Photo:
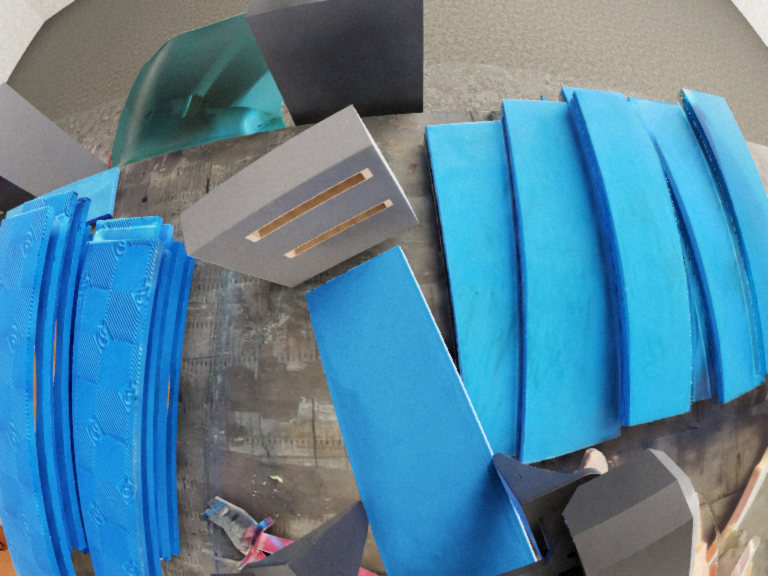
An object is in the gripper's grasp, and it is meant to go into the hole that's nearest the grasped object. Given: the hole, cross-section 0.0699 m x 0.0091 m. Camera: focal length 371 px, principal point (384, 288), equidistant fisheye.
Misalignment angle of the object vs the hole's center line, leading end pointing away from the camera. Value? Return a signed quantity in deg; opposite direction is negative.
10.3
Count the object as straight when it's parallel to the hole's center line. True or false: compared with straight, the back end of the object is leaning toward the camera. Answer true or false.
true
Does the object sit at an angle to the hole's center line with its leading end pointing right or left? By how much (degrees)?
Right, 2.8 deg
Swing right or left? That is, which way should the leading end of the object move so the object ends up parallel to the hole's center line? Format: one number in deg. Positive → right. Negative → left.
-2.8
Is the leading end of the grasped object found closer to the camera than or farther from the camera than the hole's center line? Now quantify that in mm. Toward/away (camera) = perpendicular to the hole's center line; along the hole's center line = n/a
Farther, 1.9 mm
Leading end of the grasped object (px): (352, 270)
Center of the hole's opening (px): (337, 229)
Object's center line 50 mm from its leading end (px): (377, 343)
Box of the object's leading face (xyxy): [304, 244, 402, 294]
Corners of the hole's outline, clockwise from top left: (289, 252), (383, 202), (387, 207), (295, 255)
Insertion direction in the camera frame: [-0.38, -0.90, 0.24]
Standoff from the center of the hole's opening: 29.2 mm
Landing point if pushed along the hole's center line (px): (336, 231)
